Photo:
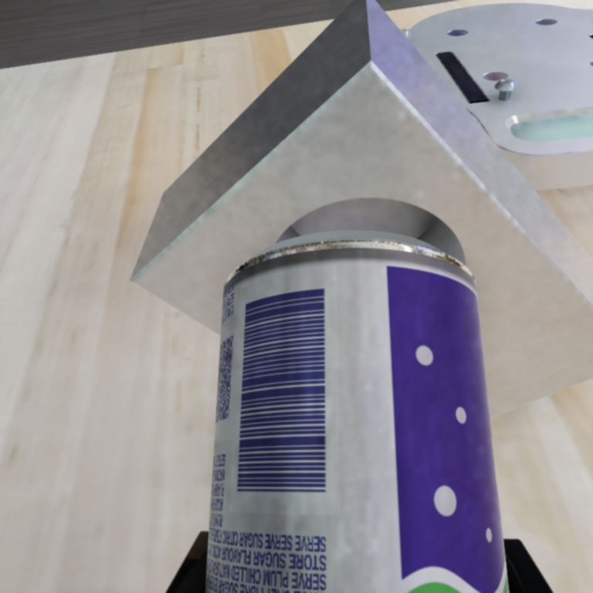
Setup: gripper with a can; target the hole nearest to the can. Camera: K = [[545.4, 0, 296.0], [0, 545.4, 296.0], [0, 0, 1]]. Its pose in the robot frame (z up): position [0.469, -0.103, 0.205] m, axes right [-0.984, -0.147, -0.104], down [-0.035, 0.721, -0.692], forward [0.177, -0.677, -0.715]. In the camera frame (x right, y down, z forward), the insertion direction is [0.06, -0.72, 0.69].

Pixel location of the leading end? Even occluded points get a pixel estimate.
(347, 274)
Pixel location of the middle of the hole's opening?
(364, 277)
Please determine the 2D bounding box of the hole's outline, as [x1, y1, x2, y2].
[268, 197, 465, 339]
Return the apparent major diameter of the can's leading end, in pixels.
214 px
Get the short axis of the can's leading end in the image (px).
81 px
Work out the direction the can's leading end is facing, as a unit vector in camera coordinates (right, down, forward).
[0.01, -0.94, 0.34]
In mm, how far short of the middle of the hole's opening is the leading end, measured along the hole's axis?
22.5 mm
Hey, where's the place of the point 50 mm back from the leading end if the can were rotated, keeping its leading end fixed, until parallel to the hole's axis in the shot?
(348, 497)
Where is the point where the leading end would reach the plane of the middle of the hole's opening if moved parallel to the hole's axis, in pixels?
(346, 210)
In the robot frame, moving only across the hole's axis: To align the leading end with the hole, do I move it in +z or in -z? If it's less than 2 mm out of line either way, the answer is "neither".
-z
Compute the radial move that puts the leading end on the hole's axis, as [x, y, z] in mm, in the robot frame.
[-4.1, -0.4, -23.3]
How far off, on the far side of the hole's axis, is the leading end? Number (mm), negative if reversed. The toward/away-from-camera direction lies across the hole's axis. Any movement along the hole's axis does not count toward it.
-23.2
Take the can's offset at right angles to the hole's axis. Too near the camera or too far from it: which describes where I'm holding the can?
Too near the camera.
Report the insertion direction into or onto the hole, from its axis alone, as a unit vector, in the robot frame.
[0.09, -1.00, 0.00]
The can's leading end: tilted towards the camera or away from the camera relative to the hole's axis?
Towards
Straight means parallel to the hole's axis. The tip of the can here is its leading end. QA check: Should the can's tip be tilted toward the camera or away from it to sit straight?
The tip should be tilted 24° away from the camera.
